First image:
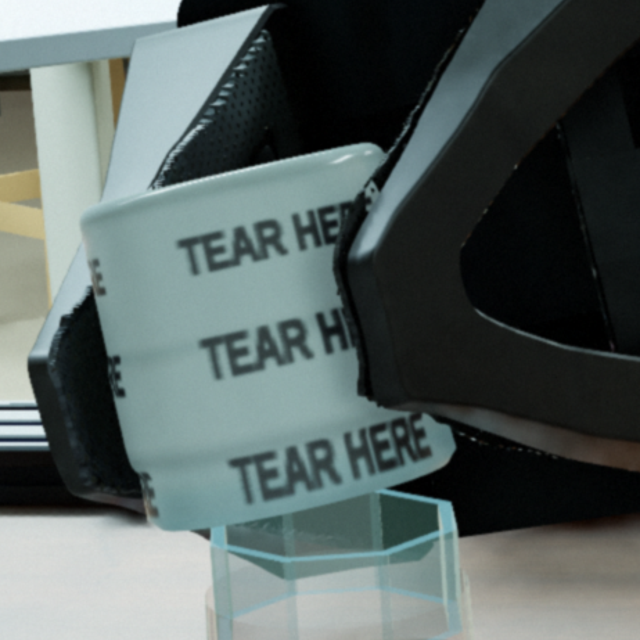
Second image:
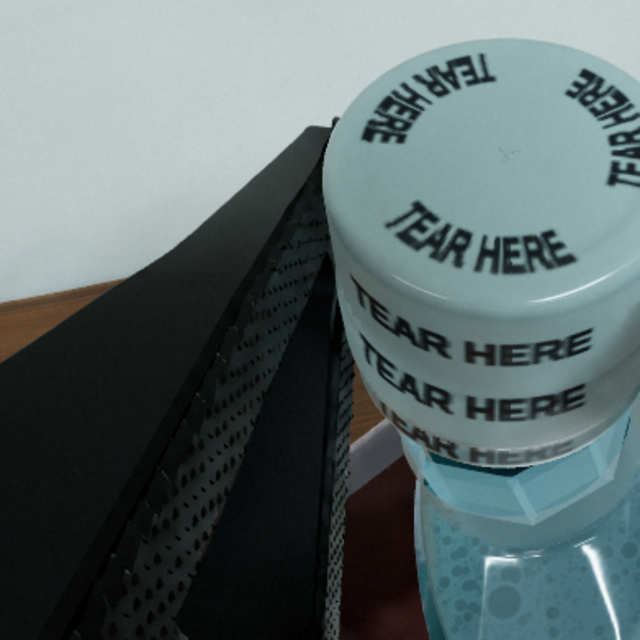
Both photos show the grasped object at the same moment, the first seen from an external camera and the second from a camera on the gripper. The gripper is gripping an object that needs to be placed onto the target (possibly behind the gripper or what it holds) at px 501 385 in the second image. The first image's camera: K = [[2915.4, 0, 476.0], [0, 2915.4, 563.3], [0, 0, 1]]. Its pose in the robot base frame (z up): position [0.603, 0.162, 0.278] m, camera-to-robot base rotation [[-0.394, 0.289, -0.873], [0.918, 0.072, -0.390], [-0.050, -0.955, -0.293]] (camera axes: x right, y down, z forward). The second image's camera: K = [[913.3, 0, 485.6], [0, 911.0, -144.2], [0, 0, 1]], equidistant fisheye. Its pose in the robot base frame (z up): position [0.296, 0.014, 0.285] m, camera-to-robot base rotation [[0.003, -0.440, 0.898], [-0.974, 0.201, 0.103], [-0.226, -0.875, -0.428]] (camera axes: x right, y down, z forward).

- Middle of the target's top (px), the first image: (332, 523)
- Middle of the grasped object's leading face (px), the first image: (304, 494)
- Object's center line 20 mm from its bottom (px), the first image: (258, 299)
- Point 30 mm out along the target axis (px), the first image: (313, 231)
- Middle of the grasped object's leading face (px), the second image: (503, 340)
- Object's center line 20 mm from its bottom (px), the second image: (505, 238)
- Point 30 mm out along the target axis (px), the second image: (426, 217)
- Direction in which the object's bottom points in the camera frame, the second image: [0.01, 0.86, 0.51]
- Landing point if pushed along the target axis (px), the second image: (511, 359)
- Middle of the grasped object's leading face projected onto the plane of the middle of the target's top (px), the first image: (307, 532)
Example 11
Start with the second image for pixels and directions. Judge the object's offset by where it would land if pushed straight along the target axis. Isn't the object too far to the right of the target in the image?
Yes
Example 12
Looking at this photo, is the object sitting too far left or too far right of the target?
It's sitting too far right.
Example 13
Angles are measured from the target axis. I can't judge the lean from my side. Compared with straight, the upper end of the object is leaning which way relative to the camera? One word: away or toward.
toward
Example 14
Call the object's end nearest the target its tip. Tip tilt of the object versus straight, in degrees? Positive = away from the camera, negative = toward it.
+8°
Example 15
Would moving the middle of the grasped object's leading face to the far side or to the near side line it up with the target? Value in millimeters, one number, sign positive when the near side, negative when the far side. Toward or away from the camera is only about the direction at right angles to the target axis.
2.9
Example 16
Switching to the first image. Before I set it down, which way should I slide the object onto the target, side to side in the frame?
Right
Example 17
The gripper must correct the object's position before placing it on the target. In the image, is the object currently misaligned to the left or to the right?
To the left
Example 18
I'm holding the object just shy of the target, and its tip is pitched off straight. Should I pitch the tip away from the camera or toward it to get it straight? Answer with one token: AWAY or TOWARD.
AWAY
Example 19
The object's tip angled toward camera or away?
toward
